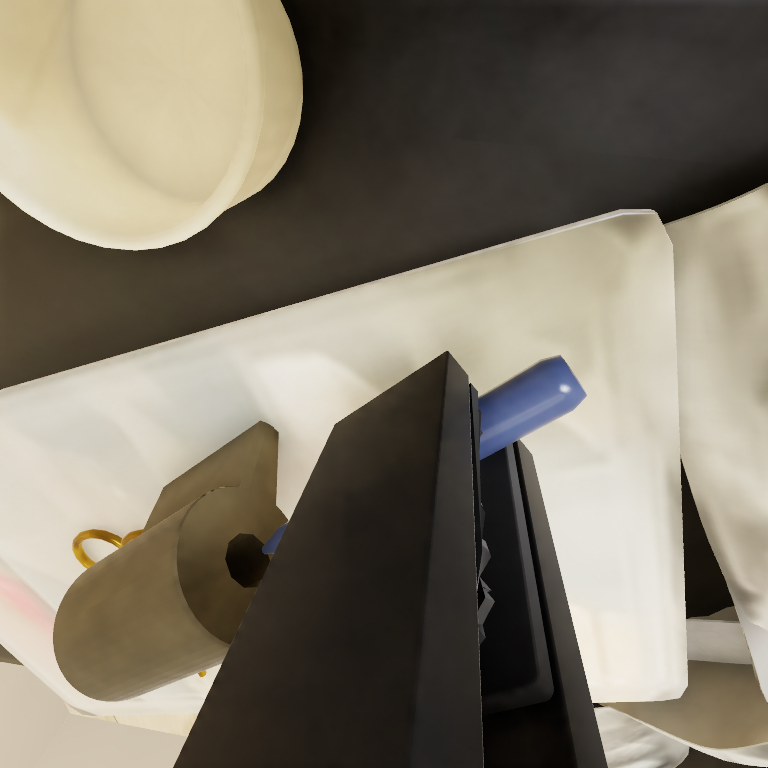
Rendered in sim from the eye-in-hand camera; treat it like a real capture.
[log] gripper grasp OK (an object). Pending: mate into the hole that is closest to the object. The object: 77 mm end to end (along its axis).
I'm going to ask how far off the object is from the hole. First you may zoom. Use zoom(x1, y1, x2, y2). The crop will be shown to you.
zoom(200, 490, 330, 620)
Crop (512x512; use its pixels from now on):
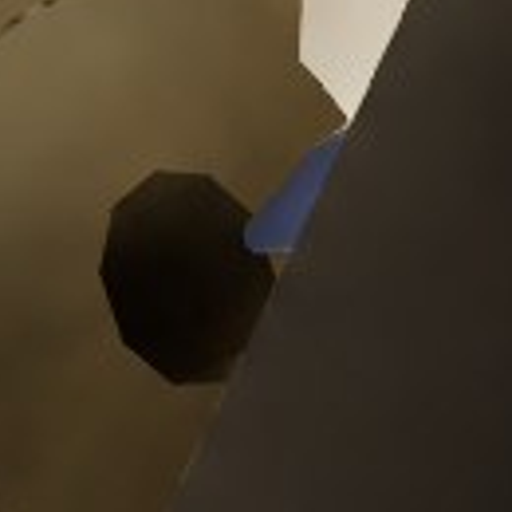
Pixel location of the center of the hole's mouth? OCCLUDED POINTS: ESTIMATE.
(191, 274)
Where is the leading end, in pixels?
(256, 236)
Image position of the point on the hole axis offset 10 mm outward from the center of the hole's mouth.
(311, 213)
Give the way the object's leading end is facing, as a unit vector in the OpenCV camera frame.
[-0.76, 0.52, 0.39]
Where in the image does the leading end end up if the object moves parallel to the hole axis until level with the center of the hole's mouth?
(234, 248)
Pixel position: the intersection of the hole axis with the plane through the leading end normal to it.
(214, 263)
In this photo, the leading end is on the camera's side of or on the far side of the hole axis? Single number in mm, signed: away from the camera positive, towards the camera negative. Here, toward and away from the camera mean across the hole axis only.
4
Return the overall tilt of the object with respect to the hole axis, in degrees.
1.8°
